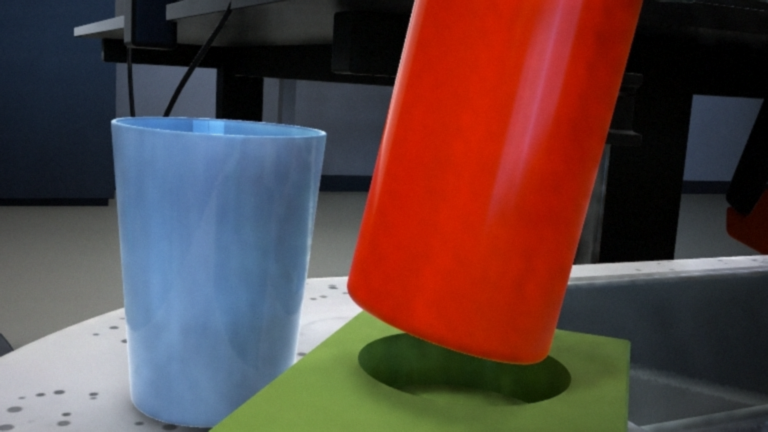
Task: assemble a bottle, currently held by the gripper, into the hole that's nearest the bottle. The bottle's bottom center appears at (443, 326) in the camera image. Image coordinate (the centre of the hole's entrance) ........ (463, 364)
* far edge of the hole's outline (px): (464, 332)
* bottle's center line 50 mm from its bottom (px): (542, 28)
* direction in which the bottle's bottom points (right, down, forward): [-0.30, 0.95, 0.08]
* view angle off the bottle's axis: 79°
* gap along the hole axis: 7.6 mm

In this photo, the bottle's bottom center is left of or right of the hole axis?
left

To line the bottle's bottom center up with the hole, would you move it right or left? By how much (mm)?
right, 3.7 mm

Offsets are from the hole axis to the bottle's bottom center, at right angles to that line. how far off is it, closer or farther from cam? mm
closer, 4.5 mm

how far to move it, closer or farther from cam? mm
farther, 4.5 mm

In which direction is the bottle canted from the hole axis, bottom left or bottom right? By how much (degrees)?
left, 13°

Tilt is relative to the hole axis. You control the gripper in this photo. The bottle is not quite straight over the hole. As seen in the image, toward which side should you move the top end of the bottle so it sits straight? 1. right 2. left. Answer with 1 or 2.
2

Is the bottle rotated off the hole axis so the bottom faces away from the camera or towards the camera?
towards

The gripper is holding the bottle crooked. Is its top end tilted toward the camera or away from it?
away
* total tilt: 14°
